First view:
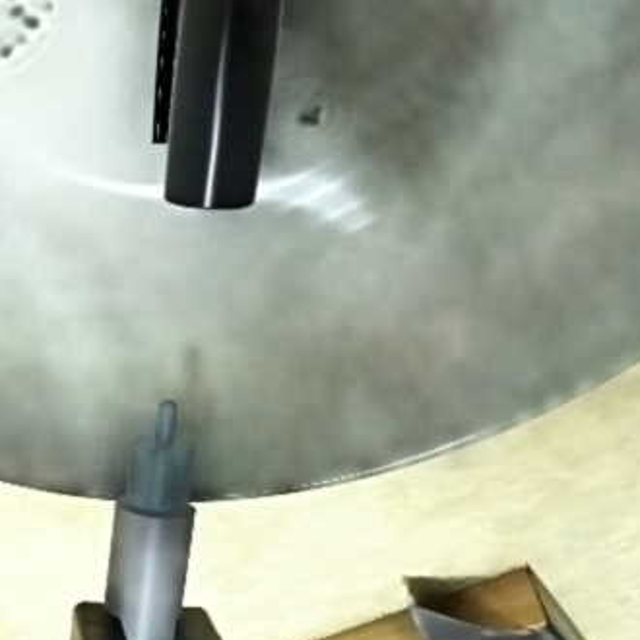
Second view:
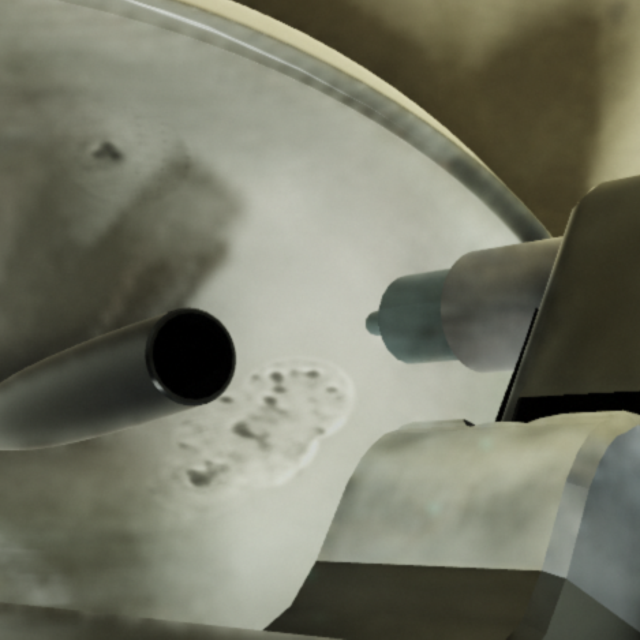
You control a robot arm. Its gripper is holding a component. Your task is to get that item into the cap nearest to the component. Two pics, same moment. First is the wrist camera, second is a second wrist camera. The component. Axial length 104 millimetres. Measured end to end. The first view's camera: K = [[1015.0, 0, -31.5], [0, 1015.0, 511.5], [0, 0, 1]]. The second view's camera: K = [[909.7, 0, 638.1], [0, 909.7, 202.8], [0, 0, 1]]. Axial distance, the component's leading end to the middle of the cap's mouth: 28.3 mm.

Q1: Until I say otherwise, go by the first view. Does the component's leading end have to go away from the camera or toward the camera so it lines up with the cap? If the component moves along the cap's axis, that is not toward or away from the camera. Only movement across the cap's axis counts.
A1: Away
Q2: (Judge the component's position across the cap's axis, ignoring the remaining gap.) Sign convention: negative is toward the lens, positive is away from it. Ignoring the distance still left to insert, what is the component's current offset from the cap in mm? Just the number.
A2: -2
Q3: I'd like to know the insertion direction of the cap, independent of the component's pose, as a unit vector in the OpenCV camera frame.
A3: [0.01, -0.89, -0.45]
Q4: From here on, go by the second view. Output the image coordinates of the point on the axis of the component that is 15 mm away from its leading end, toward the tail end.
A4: (471, 312)
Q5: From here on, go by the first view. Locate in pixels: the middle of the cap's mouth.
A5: (208, 201)
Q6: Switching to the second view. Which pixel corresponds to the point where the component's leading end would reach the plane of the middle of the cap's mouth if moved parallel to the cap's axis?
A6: (206, 375)
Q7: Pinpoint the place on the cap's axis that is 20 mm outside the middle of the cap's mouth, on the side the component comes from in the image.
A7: (304, 318)
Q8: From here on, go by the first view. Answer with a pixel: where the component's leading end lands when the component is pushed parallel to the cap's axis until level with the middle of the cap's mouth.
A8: (190, 203)
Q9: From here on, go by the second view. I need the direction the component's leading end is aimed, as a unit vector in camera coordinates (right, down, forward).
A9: [-0.84, 0.15, 0.52]
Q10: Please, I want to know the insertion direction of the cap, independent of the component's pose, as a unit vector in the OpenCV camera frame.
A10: [-0.85, 0.29, 0.45]
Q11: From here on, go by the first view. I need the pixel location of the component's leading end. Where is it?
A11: (168, 399)
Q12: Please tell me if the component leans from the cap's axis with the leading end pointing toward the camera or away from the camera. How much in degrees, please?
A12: 9 degrees away
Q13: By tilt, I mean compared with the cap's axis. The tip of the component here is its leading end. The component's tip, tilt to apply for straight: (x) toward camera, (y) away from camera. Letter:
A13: x
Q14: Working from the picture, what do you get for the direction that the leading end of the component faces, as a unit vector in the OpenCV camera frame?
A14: [0.06, -0.95, -0.32]
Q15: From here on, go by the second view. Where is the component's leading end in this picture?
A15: (369, 324)
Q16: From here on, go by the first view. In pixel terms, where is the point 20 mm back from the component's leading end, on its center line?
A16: (153, 526)
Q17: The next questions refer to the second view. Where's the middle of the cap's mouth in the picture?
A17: (194, 355)
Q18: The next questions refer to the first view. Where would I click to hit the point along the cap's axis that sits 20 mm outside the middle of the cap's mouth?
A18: (191, 342)
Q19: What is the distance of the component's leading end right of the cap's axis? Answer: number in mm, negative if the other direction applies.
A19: -2
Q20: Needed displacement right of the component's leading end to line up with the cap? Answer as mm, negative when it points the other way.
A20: 2
